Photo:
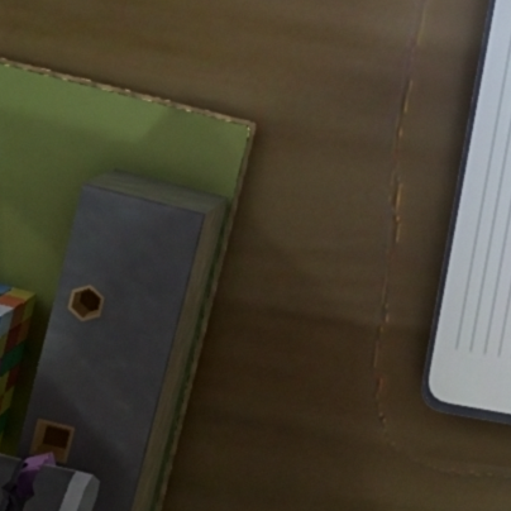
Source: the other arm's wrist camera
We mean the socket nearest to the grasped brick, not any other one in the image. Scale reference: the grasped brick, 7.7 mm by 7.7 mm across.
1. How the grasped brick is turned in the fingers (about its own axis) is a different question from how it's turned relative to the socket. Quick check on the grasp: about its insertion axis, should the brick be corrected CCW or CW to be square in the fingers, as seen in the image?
CW
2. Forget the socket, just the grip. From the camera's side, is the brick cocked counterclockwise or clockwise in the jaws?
counterclockwise
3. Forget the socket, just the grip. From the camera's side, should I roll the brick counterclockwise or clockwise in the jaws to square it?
clockwise
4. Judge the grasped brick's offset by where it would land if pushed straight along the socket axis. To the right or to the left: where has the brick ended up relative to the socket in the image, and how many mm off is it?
To the right, 3 mm
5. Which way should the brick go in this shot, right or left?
It should go left.
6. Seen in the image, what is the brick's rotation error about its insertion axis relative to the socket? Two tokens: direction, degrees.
anticlockwise 28
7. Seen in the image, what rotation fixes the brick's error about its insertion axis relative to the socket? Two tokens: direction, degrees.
clockwise 28
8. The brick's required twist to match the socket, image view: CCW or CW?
CW
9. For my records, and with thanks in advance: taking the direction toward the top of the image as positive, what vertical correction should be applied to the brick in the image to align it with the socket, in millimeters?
+2 mm
